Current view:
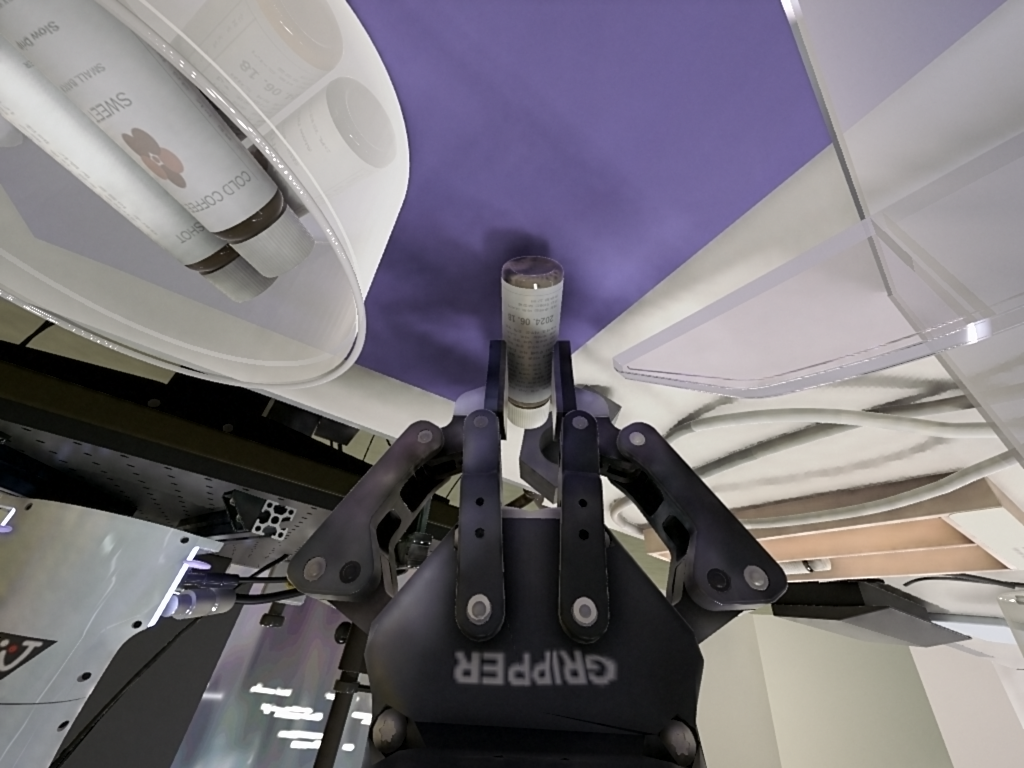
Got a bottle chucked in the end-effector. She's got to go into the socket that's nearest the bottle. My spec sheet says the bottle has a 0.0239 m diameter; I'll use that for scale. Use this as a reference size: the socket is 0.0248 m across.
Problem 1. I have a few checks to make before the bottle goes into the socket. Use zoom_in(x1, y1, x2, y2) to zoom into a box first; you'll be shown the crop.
zoom_in(390, 270, 660, 540)
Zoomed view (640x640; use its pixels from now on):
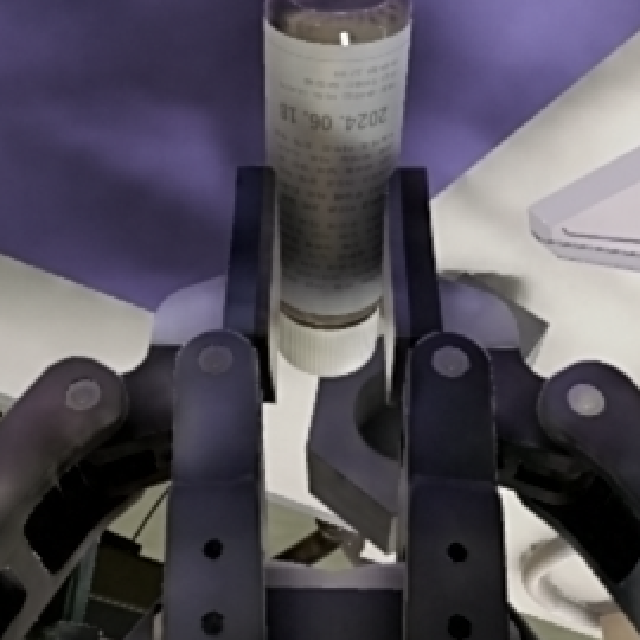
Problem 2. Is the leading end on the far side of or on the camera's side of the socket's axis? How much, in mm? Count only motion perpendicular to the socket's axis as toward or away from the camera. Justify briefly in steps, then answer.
Leading end at (325, 342), socket at (406, 412)
Gap along the axis ≈ 26.4 mm
Pushed straight in, it lands at (326, 398)
Its miss has a component of 8.3 px away from the camera
Scale that way ≈ 3.84 px/mm
Offset = 8.3 / 3.84 = 2.2 mm
So: 2.2 mm to the far side
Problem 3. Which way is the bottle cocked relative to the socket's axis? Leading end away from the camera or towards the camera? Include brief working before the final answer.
If it were straight, the bottle would be seen about 30° from end-on
It's seen about 46° from end-on
Its back end leans 46 - 30 = 16° away from the camera, so its leading end points towards the camera
So: Towards
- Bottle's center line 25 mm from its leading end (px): (329, 250)
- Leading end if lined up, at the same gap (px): (414, 358)
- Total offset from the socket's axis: 19.0 mm
